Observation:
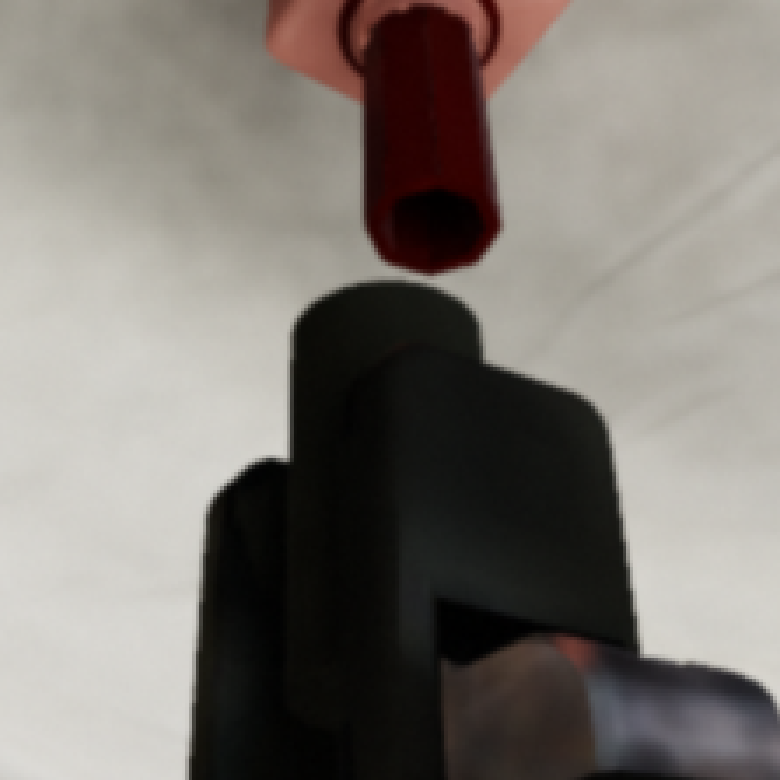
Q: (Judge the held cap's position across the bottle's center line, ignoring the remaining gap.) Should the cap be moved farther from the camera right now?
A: No
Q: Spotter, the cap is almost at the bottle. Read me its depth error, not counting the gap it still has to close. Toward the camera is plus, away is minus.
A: -4.0 mm
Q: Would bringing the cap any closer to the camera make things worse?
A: No
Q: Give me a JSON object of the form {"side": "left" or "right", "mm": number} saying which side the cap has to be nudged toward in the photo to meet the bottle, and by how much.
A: {"side": "right", "mm": 4.8}
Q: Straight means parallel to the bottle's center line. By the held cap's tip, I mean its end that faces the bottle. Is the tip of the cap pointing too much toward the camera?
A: Yes
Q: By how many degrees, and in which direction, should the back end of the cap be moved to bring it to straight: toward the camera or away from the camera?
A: 5°, toward the camera
